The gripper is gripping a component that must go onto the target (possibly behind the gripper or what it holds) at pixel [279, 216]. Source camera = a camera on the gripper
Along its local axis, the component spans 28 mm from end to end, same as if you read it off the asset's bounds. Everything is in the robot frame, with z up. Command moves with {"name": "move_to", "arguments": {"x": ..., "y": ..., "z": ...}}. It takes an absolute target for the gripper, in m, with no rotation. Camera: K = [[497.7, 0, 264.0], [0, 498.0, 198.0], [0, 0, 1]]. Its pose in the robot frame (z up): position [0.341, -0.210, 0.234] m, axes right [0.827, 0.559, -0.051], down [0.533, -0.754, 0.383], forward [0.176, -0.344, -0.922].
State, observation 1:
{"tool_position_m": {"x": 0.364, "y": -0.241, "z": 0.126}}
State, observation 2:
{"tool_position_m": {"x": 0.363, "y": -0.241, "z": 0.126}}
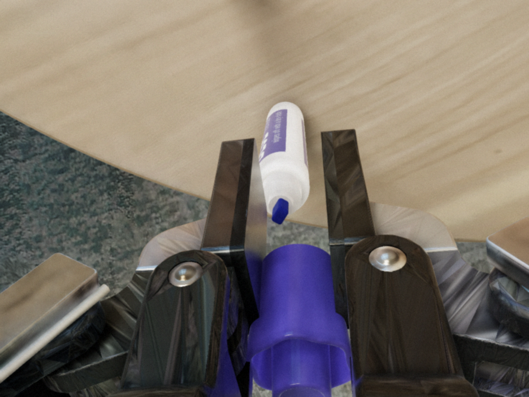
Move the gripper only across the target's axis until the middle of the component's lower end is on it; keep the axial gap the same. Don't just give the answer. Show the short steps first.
Now at {"x": 0.363, "y": -0.241, "z": 0.126}
Move by {"x": -0.002, "y": -0.005, "z": 0.000}
x: 0.363 - 0.002 = 0.361
y: -0.241 - 0.005 = -0.246
z: 0.126 + 0.000 = 0.126
Answer: {"name": "move_to", "arguments": {"x": 0.361, "y": -0.246, "z": 0.126}}

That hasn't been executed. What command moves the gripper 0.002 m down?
{"name": "move_to", "arguments": {"x": 0.363, "y": -0.241, "z": 0.124}}
